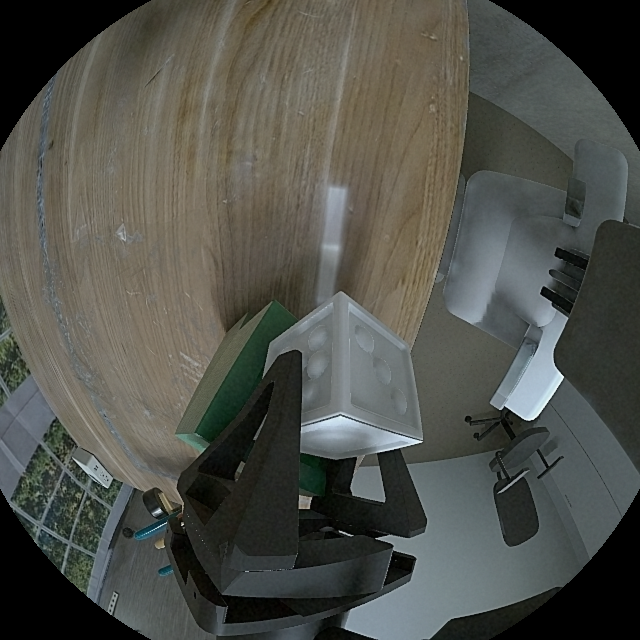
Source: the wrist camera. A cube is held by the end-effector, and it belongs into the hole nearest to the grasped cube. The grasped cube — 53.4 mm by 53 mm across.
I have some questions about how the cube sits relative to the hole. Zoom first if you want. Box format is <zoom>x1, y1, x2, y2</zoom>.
<zoom>120, 270, 410, 560</zoom>
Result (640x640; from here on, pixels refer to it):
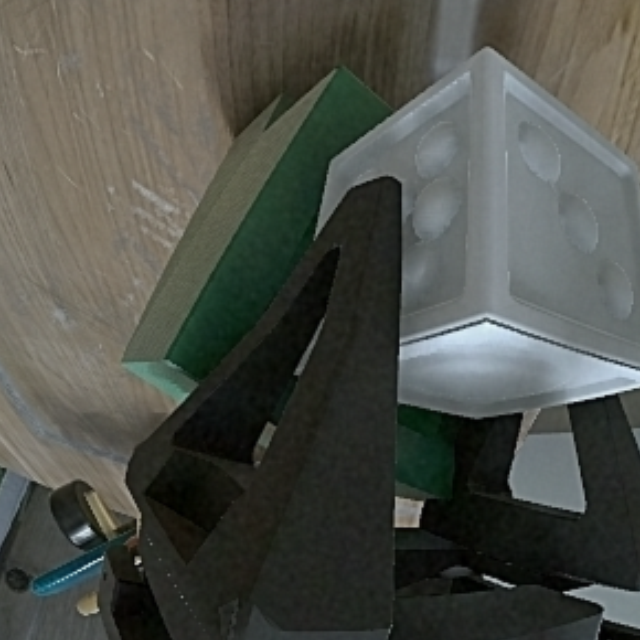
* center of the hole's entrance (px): [387, 300]
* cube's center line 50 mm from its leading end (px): [573, 225]
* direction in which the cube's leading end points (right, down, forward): [-0.67, 0.46, 0.57]
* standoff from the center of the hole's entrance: 6.9 mm
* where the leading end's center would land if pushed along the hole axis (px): [385, 299]
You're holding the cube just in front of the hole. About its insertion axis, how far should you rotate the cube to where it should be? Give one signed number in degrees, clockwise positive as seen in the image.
+13°
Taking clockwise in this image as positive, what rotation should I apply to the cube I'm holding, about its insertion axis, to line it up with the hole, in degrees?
+13°
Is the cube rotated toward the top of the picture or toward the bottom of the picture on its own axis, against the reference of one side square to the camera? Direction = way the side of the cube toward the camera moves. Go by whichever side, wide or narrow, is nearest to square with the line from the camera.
up
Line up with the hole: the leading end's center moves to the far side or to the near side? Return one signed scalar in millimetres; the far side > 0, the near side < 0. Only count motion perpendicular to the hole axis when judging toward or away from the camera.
0.5
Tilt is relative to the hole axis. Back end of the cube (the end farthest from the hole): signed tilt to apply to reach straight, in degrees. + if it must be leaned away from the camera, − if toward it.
-3°
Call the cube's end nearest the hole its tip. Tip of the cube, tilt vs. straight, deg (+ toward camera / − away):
3°
